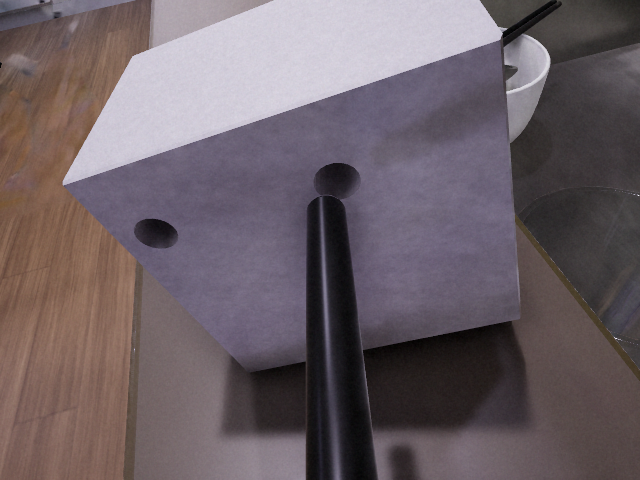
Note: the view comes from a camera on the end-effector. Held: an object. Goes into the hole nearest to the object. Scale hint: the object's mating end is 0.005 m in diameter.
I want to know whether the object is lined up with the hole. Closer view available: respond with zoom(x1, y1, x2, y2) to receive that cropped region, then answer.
zoom(230, 100, 590, 460)
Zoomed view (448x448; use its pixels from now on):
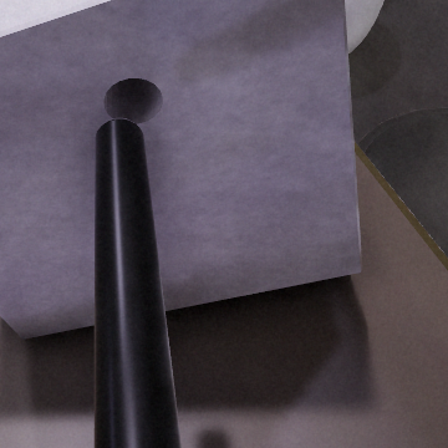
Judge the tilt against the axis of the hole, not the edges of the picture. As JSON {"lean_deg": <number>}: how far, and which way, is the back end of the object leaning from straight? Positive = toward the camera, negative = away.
{"lean_deg": 4}
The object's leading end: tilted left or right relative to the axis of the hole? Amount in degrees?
left, 1°
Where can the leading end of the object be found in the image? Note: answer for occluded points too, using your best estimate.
(118, 132)
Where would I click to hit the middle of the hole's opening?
(133, 102)
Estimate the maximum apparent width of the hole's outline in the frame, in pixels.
59 px
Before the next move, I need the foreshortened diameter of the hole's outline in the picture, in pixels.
45 px
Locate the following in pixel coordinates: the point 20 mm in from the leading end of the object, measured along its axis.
(129, 313)
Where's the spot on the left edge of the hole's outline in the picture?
(103, 103)
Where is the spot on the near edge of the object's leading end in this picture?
(117, 112)
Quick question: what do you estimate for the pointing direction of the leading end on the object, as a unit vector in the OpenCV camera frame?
[-0.03, -0.68, 0.74]
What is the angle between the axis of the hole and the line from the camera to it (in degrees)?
40°
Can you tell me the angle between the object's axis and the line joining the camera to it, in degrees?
39°
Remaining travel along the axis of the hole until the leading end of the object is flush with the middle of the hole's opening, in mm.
4.4 mm
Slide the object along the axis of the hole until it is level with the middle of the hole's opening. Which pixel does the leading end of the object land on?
(117, 102)
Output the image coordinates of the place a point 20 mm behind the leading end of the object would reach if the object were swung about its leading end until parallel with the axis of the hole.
(127, 324)
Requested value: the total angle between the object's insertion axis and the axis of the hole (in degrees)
4°
